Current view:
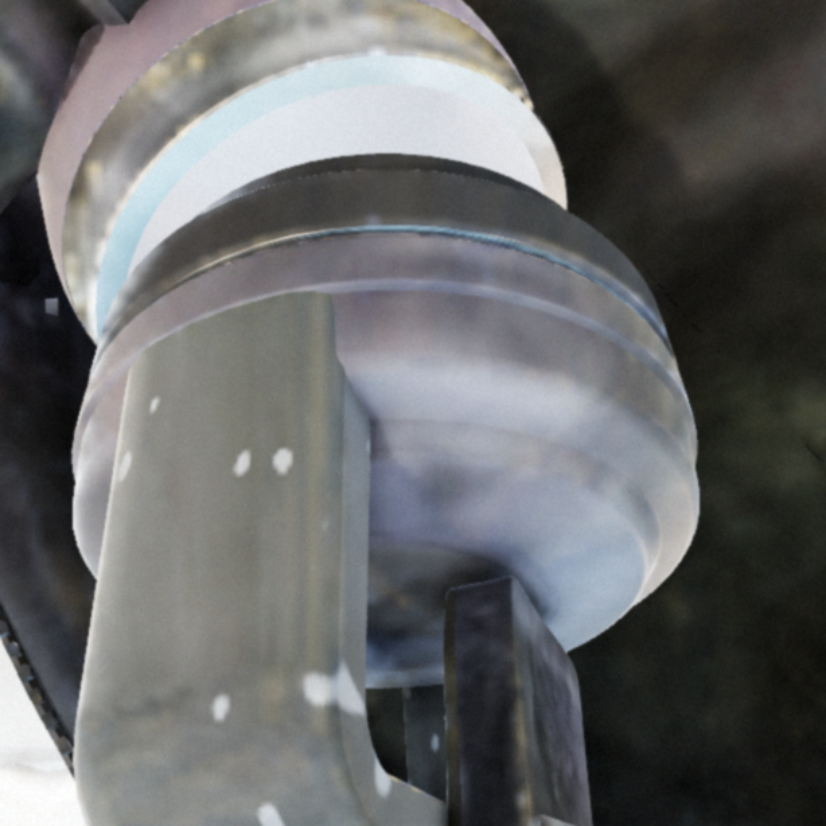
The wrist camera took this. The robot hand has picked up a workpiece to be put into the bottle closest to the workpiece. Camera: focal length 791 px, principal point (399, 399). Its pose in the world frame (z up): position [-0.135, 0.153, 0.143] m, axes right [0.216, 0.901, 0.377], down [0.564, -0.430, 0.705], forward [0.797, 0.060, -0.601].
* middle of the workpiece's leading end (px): (384, 357)
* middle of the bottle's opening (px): (350, 295)
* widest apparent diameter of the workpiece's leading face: 480 px
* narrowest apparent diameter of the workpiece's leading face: 329 px
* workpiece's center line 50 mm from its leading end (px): (393, 701)
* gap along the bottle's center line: 0.015 m
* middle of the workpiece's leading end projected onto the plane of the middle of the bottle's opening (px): (349, 292)
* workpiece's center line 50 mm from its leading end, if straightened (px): (550, 664)
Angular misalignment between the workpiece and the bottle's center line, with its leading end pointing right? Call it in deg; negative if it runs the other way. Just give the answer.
20
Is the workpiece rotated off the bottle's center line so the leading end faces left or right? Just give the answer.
right
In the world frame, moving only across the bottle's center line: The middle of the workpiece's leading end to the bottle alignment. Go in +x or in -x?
+x
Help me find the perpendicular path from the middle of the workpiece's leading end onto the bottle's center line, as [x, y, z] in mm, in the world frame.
[0.8, 0.1, 0.0]
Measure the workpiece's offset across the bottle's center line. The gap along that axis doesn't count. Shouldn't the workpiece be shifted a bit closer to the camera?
No
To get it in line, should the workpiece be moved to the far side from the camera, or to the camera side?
To the far side from the camera, 1 mm.
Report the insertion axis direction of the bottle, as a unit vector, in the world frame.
[0.00, 0.00, -1.00]
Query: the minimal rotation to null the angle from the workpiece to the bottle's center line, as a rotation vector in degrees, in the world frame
[-20, 3, 0]
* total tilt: 20 degrees
